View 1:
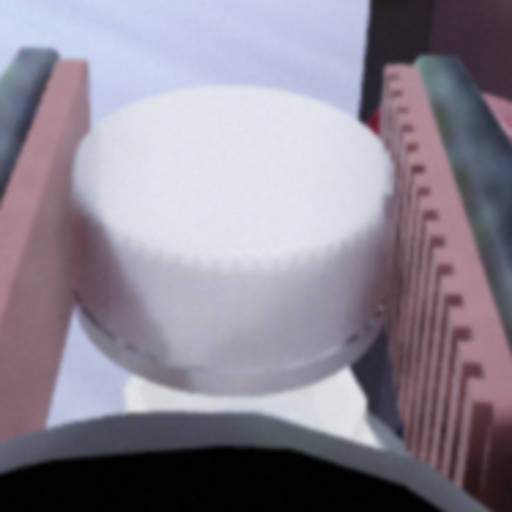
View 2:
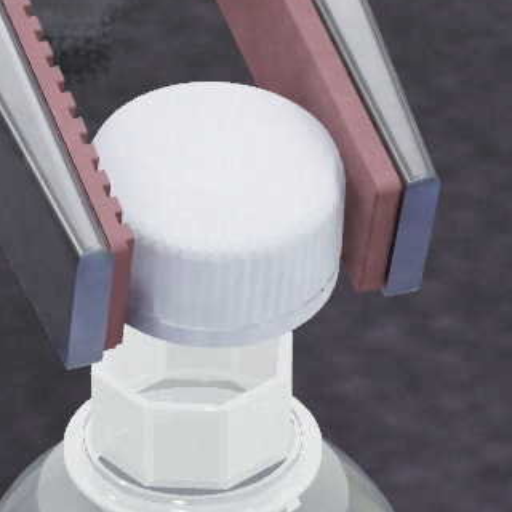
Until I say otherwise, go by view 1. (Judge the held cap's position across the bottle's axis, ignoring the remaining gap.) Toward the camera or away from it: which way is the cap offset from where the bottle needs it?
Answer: Away

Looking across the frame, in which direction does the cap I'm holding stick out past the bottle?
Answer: To the left.

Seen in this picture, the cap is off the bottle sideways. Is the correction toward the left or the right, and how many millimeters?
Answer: Toward the right, 1.7 mm

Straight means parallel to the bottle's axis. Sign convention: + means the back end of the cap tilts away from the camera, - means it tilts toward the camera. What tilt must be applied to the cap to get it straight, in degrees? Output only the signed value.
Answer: -10

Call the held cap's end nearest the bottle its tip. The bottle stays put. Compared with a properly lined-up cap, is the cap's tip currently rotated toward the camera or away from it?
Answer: The tip is rotated 10° toward the camera.

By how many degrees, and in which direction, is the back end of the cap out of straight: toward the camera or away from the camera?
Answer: 10°, away from the camera
